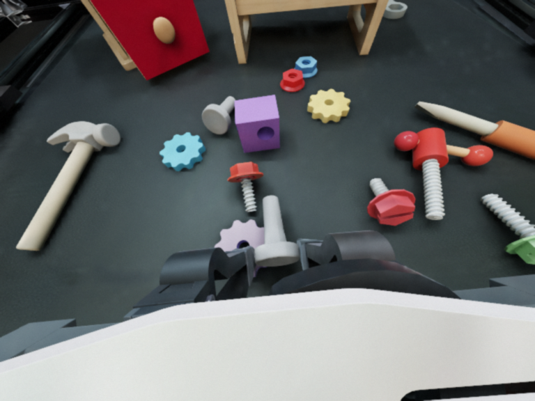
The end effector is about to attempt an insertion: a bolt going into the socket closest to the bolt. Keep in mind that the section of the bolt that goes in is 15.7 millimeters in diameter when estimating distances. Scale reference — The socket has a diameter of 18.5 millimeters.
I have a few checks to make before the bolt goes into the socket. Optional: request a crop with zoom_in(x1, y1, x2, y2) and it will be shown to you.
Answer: zoom_in(190, 80, 370, 260)
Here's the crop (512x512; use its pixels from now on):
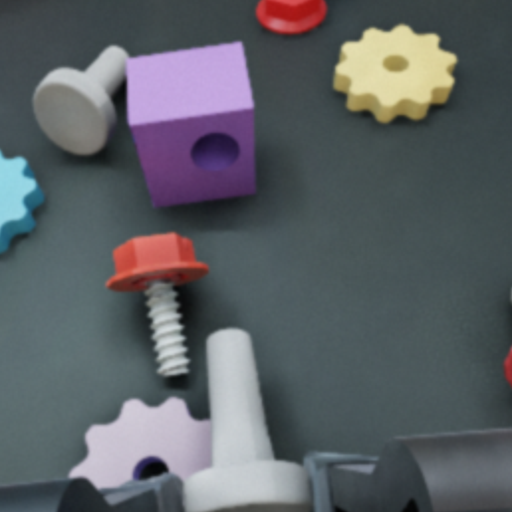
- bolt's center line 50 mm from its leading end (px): (247, 499)
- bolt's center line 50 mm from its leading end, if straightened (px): (248, 503)
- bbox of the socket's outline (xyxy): [190, 132, 239, 170]
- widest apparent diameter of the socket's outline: 49 px
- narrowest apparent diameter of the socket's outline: 38 px
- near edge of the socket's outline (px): (212, 132)
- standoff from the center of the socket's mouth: 76.1 mm
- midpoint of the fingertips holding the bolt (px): (246, 491)
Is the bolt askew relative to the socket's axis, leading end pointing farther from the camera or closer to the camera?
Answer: farther
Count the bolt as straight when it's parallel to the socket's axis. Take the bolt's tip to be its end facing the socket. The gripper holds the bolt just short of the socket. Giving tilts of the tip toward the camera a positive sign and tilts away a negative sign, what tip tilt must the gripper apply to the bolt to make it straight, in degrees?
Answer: +7°
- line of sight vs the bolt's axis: 58 degrees
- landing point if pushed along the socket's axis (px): (206, 162)
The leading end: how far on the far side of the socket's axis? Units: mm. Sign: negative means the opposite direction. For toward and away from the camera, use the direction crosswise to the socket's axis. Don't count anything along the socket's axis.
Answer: 4.1
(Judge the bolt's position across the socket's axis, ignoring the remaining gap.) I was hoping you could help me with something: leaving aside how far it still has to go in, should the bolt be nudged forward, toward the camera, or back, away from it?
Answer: forward
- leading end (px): (228, 340)
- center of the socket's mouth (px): (215, 152)
